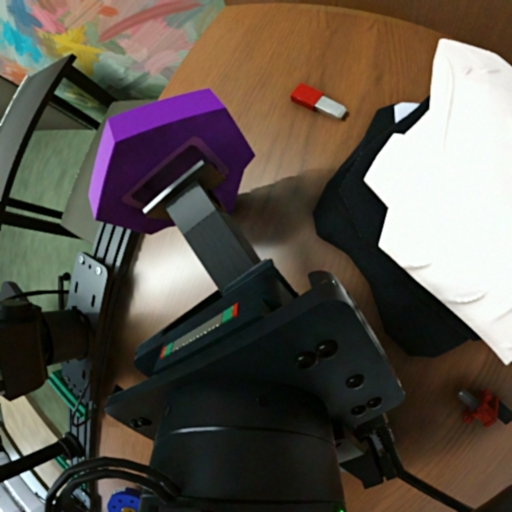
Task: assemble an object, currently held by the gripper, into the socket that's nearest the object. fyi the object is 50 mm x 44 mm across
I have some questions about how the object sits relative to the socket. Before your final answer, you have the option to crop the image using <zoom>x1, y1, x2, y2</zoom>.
<zoom>20, 70, 260, 310</zoom>
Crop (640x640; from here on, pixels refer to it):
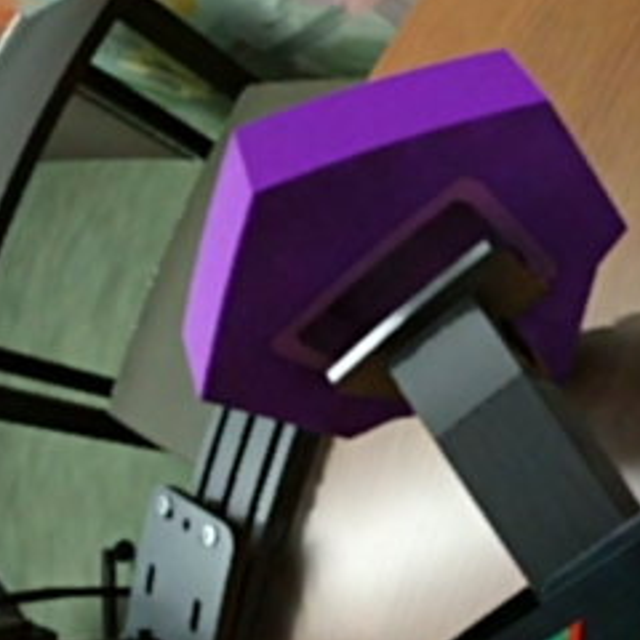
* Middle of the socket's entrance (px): [423, 302]
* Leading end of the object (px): [439, 319]
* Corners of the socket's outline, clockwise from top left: [290, 340], [461, 194], [541, 274], [398, 385]
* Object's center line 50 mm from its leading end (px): [549, 484]
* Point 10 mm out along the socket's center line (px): [439, 331]
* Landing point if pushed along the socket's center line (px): [432, 307]
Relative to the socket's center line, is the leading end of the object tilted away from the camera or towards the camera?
Towards
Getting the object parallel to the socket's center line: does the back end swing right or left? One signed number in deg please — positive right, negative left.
-5
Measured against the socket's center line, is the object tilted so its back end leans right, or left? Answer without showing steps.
Right
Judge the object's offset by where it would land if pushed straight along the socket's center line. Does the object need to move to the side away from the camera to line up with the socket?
No
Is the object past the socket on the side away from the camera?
Yes
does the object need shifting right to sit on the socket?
no
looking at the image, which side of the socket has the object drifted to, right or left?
right
